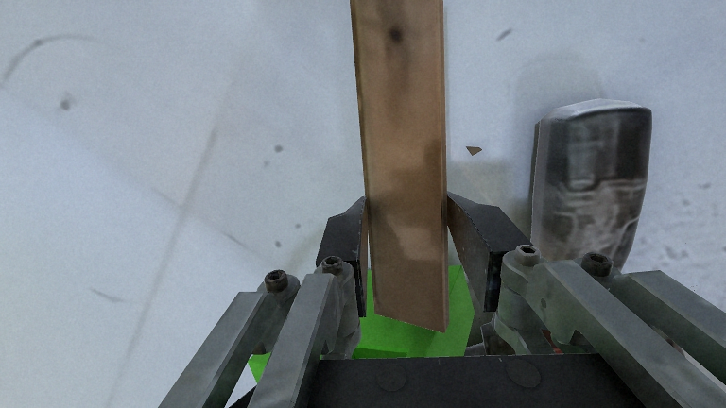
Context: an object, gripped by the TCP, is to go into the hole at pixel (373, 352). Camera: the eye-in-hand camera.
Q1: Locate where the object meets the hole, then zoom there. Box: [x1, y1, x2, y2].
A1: [310, 48, 670, 408]
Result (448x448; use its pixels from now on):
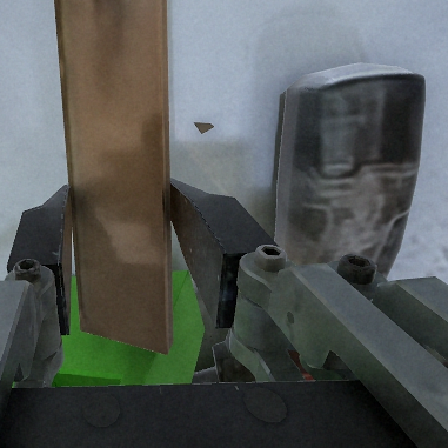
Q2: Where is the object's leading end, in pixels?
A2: (125, 337)
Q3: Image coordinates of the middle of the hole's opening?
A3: (78, 379)
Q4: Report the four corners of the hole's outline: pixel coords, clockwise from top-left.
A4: (49, 366), (124, 374), (114, 394), (36, 383)
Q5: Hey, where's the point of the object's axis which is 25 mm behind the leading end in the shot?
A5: (122, 276)
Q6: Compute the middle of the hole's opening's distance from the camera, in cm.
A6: 16.1 cm
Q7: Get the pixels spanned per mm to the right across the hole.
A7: 2.6
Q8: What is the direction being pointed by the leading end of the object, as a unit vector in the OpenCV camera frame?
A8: [0.08, 0.97, 0.21]
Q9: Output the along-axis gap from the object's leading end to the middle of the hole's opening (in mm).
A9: 12.5
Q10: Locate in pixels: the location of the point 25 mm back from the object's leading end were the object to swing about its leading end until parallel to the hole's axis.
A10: (106, 278)
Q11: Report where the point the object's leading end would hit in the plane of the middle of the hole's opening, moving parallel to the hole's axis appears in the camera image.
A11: (134, 366)
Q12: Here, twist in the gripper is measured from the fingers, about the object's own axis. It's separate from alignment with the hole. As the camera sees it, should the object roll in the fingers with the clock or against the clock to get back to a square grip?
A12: against the clock
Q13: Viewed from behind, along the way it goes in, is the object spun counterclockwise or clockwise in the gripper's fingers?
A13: clockwise
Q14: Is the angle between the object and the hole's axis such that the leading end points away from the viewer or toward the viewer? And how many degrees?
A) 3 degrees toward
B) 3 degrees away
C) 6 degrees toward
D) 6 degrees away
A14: B
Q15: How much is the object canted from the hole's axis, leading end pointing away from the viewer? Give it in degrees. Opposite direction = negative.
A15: 3
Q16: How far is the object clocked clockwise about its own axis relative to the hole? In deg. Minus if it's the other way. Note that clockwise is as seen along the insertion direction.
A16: 0
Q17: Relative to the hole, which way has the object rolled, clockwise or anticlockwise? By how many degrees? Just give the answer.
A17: 0 degrees
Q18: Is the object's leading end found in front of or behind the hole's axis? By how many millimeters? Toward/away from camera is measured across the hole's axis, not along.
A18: 3.6 mm in front
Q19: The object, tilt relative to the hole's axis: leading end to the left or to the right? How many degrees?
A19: 13 degrees left
